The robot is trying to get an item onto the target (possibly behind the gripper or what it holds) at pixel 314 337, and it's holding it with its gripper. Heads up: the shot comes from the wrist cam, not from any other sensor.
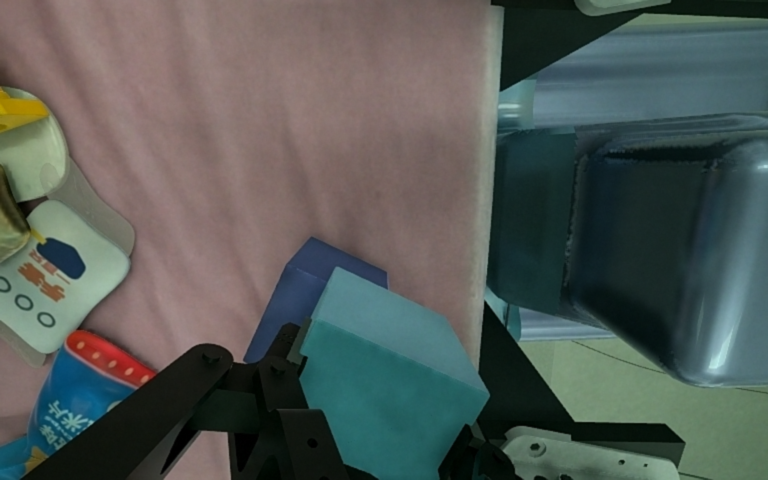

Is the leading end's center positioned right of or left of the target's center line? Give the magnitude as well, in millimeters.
30 mm right
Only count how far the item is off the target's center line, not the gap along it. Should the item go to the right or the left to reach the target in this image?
The left
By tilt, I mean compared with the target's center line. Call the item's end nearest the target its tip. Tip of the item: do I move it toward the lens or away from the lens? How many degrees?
Toward the lens, 4°
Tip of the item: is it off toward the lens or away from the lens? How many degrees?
Away from the lens, 4°
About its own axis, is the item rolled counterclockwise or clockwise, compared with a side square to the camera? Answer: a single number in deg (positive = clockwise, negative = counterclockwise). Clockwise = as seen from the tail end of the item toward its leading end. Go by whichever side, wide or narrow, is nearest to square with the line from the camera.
25
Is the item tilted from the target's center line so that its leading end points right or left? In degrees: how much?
1° left
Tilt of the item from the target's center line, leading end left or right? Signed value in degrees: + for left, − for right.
1
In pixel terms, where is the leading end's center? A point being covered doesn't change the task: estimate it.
(365, 343)
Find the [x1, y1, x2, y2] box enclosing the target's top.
[241, 262, 391, 402]
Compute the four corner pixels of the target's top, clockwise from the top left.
(285, 262), (391, 311), (340, 402), (241, 362)
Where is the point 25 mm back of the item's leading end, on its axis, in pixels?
(365, 367)
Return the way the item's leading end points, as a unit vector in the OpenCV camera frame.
[-0.05, -0.18, 0.98]
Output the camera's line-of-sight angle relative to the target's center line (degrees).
33
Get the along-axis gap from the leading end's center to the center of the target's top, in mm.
6
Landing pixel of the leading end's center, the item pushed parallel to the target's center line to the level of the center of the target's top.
(365, 337)
